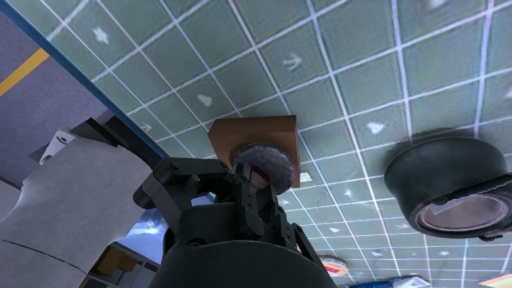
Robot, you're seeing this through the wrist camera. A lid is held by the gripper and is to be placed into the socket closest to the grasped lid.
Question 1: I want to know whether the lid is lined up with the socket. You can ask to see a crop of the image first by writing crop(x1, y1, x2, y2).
crop(160, 70, 320, 230)
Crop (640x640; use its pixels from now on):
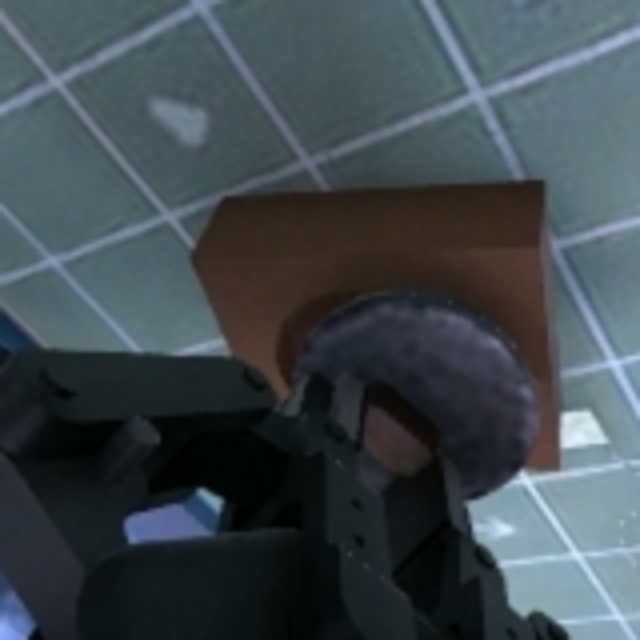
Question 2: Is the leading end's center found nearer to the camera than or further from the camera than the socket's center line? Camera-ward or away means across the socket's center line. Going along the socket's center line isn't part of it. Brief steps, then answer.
Leading end at (423, 379), socket at (380, 371)
Gap along the axis ≈ 15.4 mm
Pushed straight in, it lands at (431, 335)
Its miss has a component of 46.5 px nearer to the camera
Scale that way ≈ 2.49 px/mm
Offset = 46.5 / 2.49 = 18.7 mm
Answer: Nearer
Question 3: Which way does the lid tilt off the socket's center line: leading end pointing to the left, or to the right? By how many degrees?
Right, 6 deg
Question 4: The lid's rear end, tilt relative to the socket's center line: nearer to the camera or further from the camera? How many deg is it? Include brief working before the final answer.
If it were straight, the lid would be seen about 49° from end-on
It's seen about 37° from end-on
Its rear end leans 49 - 37 = 12° nearer to the camera, so its leading end points further from the camera
Answer: Nearer, 12 deg
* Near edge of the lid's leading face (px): (447, 293)
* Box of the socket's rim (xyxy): [274, 290, 488, 440]
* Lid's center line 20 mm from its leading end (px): (404, 427)
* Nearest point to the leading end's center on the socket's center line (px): (369, 413)
